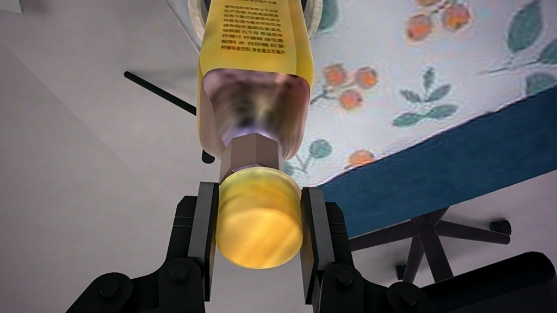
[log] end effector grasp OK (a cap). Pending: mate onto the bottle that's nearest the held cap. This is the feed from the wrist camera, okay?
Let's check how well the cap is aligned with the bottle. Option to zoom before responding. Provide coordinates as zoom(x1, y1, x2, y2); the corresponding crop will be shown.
zoom(200, 140, 360, 300)
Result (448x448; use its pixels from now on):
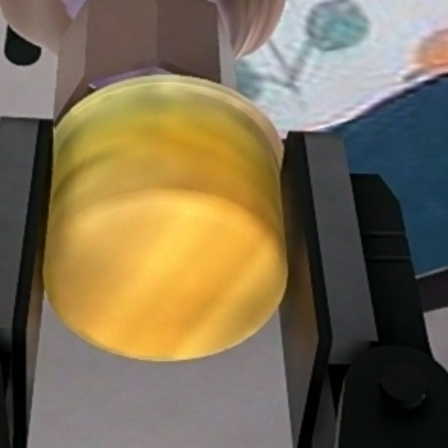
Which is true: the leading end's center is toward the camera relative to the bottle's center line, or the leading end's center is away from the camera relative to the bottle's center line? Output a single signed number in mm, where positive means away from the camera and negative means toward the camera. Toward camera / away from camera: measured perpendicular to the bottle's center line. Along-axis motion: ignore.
-1.9
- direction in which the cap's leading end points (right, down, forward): [-0.03, -0.62, 0.79]
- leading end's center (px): [166, 165]
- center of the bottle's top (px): [146, 129]
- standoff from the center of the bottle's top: 9.2 mm
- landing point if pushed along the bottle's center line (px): [165, 119]
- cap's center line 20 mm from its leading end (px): [166, 274]
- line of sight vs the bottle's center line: 43°
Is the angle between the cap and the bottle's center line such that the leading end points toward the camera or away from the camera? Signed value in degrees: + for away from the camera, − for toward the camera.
1
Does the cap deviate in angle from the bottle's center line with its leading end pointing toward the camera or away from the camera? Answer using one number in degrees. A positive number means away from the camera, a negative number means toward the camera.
1
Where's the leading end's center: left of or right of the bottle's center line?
right
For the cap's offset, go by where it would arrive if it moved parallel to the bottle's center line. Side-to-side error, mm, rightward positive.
2.7 mm
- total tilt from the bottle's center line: 1°
